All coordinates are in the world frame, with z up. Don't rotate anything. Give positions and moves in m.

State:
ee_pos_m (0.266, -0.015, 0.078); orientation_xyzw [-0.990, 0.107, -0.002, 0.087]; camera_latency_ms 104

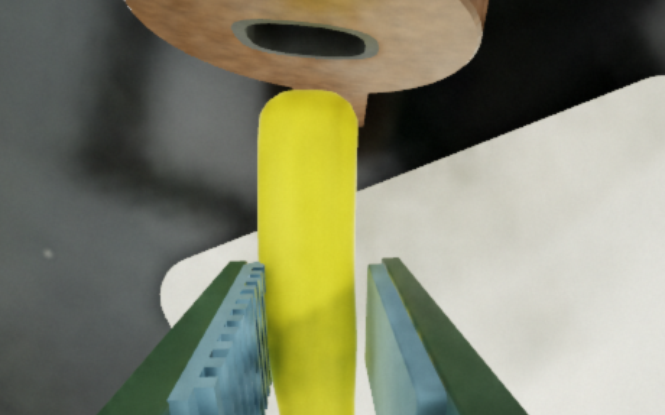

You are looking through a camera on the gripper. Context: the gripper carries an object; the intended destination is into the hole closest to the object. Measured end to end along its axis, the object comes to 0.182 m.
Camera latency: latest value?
104 ms
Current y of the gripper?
-0.015
